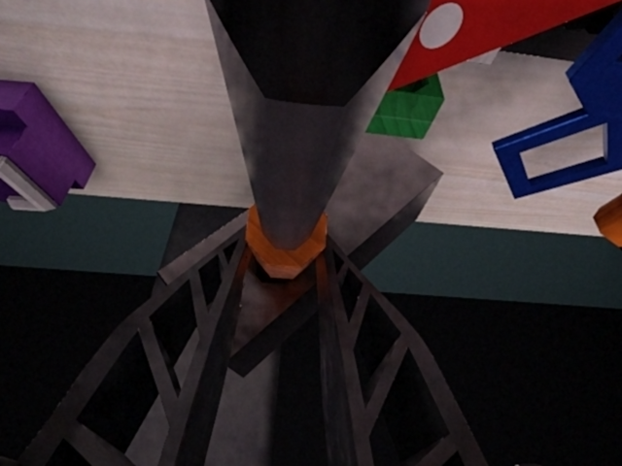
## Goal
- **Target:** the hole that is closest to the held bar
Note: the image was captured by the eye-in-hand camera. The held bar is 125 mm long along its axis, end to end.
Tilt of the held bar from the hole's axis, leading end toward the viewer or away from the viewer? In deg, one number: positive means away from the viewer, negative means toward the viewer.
19.0
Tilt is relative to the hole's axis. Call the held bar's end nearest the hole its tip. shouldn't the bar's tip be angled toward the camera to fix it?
yes
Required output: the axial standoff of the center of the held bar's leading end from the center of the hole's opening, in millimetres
4.0 mm
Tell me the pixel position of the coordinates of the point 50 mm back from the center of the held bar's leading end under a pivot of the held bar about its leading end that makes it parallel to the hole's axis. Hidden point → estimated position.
[272, 138]
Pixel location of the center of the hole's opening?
[275, 258]
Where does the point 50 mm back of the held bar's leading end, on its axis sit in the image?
[288, 213]
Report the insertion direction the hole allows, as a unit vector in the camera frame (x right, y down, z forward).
[-0.03, 0.50, 0.86]
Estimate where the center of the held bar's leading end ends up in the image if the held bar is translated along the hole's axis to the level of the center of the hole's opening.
[284, 257]
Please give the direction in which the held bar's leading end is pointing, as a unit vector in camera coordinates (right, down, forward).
[-0.10, 0.20, 0.97]
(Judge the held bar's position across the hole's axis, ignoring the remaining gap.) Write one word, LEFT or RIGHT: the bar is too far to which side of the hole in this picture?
RIGHT
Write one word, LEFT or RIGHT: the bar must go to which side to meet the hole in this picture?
LEFT
